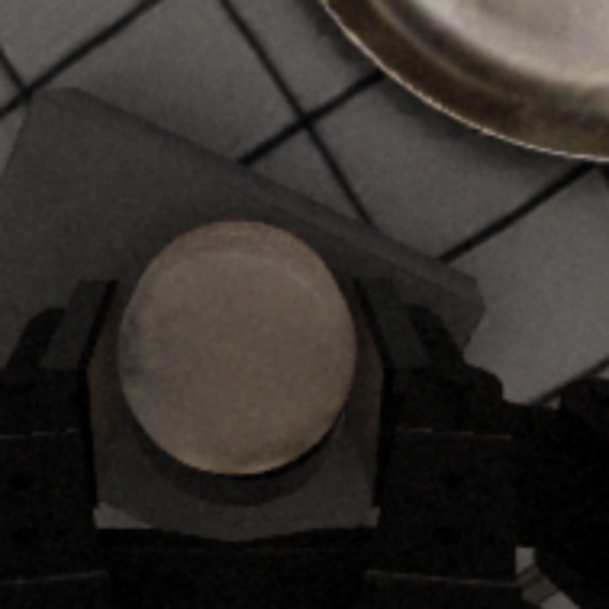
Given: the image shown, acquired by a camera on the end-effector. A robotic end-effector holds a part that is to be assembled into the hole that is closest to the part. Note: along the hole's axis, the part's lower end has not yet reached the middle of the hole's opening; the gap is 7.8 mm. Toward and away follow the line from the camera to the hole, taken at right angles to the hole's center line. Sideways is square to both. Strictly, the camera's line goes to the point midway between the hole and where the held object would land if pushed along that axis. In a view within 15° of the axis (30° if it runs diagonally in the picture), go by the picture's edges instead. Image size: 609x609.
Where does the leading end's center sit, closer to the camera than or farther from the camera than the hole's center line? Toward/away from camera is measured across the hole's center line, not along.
closer
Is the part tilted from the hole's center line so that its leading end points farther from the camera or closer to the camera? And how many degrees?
5 deg farther
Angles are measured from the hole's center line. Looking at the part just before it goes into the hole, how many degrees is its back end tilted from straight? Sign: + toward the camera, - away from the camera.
+5°
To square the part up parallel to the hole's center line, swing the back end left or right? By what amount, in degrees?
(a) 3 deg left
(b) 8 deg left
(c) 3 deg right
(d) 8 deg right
b
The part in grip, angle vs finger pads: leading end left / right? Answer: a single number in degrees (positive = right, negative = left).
0
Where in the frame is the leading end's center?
(236, 331)
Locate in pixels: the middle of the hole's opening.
(233, 403)
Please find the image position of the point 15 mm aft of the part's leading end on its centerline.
(236, 356)
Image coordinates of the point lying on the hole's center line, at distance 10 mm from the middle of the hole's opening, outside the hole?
(223, 423)
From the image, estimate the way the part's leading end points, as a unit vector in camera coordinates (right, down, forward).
[0.06, -0.12, 0.99]
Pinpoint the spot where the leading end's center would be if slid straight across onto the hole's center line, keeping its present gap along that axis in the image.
(225, 419)
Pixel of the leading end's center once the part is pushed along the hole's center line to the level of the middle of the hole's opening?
(243, 319)
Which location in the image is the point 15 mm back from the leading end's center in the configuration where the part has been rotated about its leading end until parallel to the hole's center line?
(221, 358)
